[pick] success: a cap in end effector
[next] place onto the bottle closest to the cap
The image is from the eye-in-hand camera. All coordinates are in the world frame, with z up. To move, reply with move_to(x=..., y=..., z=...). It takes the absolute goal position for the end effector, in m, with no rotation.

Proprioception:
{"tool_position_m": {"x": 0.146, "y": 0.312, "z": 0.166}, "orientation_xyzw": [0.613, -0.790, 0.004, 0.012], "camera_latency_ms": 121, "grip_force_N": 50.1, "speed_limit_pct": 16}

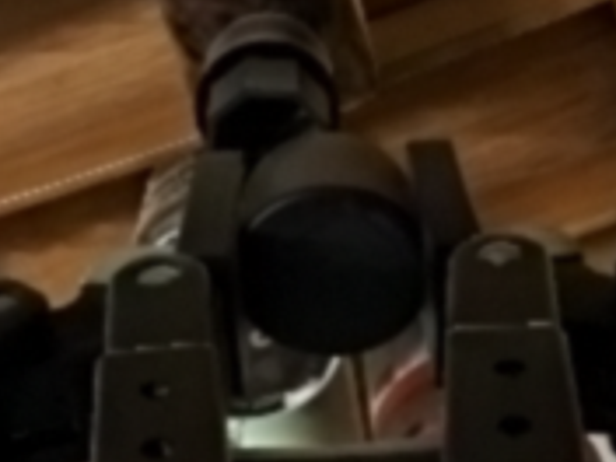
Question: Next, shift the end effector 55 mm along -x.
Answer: move_to(x=0.091, y=0.312, z=0.166)
